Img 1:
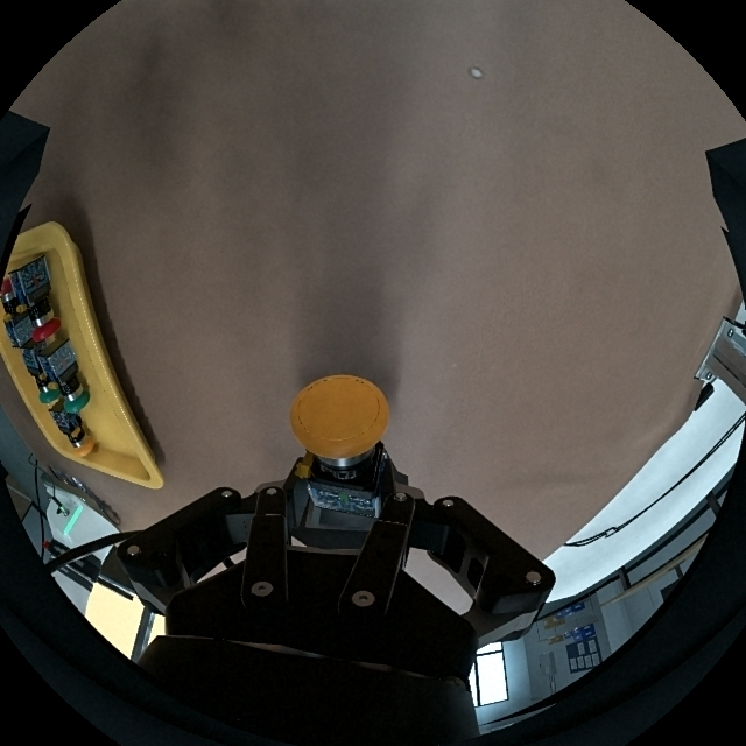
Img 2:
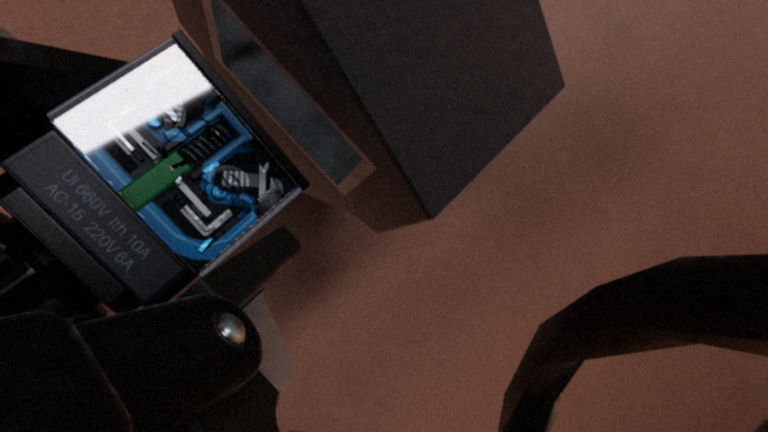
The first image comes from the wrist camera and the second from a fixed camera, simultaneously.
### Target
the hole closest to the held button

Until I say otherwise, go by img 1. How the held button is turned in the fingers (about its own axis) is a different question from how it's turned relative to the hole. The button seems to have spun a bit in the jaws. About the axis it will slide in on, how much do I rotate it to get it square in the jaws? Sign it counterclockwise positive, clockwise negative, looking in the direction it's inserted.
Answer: 10°
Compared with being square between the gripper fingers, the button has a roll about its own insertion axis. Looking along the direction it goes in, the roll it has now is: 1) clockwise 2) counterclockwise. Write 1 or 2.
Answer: 1
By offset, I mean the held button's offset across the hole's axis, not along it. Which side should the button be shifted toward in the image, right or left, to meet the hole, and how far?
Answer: Left, 3.0 mm
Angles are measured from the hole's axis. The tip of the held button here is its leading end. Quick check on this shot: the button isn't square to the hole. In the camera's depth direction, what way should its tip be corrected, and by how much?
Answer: Toward the camera, 8°
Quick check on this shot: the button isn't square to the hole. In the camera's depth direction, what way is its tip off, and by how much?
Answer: Away from the camera, 8°
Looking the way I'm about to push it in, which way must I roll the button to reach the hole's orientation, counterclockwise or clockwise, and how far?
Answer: Counterclockwise, 9°.
